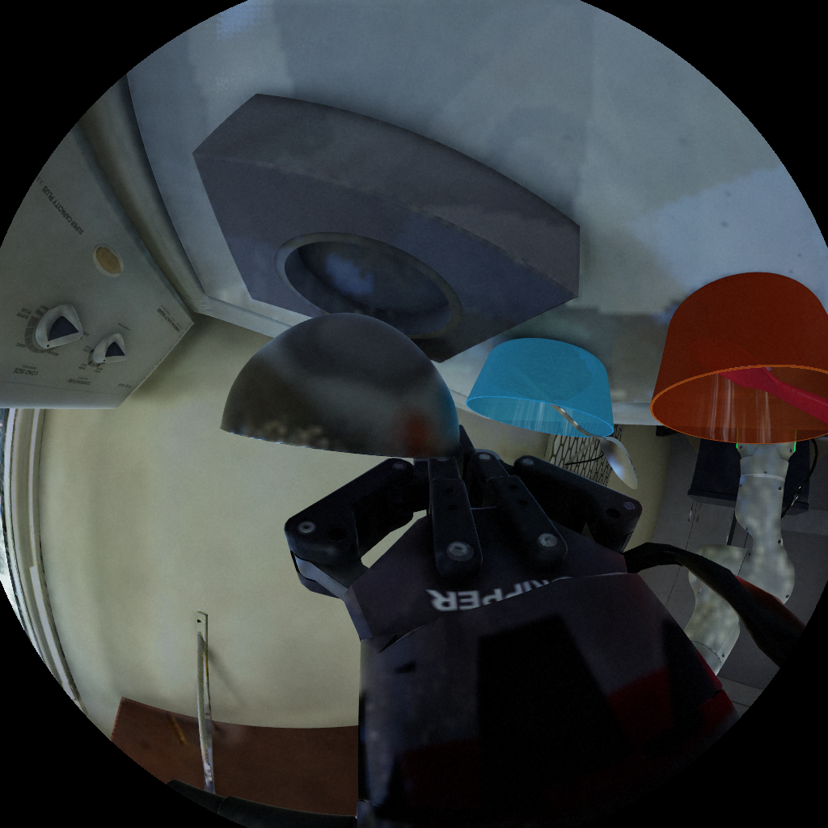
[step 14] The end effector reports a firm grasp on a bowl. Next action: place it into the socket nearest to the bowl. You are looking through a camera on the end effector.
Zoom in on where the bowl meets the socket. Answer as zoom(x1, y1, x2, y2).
zoom(180, 170, 550, 540)
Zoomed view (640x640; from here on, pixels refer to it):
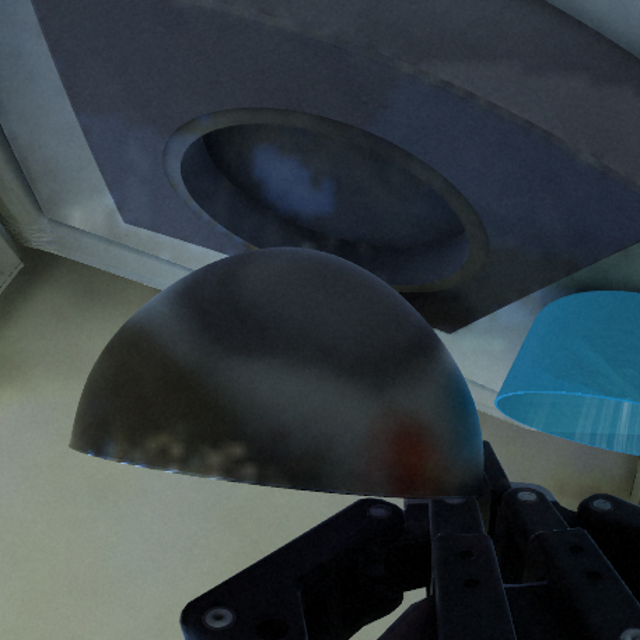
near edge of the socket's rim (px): [350, 141]
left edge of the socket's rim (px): [181, 174]
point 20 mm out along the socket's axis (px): [294, 285]
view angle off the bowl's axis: 71°
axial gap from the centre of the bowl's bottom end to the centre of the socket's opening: 5 mm
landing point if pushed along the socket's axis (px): [310, 254]
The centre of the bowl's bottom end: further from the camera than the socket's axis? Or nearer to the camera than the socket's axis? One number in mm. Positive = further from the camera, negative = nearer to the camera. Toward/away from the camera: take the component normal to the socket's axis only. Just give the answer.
27
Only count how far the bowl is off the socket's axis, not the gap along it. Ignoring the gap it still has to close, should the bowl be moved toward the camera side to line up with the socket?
Yes
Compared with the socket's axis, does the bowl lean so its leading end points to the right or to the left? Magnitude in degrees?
left, 9°
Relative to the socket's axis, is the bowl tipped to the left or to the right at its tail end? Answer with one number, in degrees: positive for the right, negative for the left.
9
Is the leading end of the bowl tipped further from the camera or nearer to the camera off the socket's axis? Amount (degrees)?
nearer, 1°
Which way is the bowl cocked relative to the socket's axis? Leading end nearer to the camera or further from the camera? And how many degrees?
nearer, 1°
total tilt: 9°
